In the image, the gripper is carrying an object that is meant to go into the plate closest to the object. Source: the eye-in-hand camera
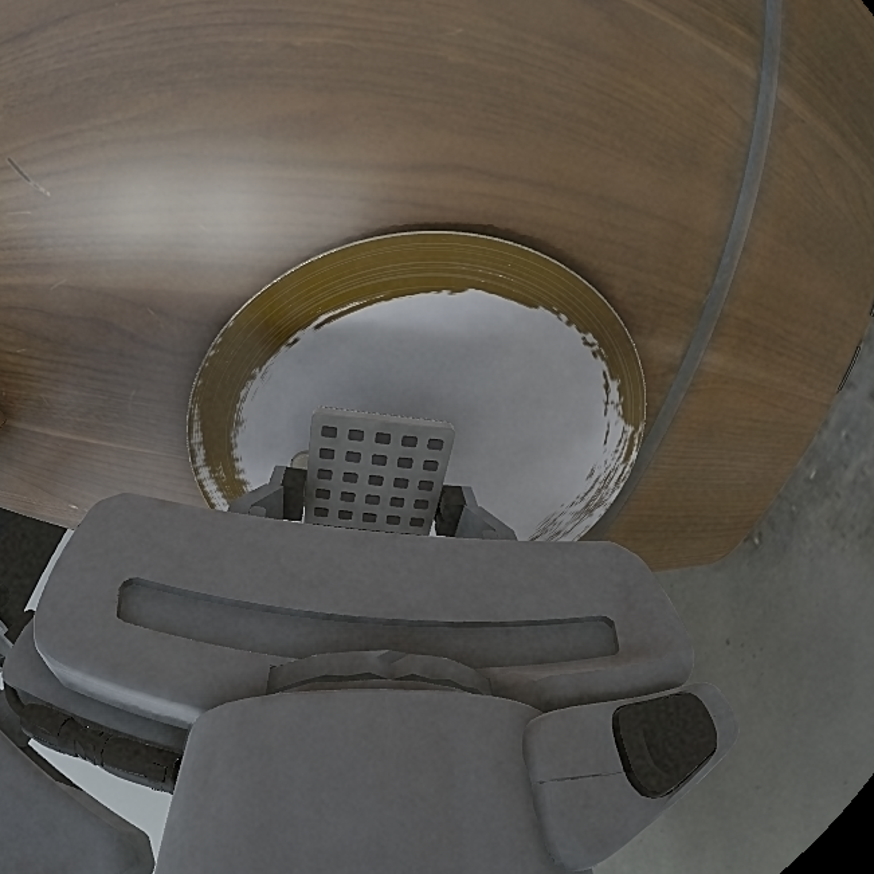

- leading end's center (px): (371, 492)
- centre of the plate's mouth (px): (425, 479)
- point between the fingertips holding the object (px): (372, 488)
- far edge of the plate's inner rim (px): (428, 599)
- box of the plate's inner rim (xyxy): [193, 238, 642, 600]
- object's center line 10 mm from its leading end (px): (371, 506)
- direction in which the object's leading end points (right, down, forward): [0.00, -0.38, 0.92]
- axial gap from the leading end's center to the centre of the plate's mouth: 32.2 mm
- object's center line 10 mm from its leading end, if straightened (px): (371, 508)
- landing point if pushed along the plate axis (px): (371, 447)

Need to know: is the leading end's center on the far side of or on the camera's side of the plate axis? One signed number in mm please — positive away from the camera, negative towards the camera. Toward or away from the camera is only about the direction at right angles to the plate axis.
-25.4

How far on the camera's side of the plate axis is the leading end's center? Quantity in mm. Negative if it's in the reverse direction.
+25.4

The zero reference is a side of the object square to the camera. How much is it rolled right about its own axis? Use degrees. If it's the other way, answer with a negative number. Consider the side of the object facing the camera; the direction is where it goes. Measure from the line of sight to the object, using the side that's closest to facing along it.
+8

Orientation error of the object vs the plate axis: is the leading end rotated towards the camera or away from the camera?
away

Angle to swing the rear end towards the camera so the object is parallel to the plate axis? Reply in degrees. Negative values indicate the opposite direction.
-10

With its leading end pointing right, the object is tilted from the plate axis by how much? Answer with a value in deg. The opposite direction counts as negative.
-1
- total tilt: 10°
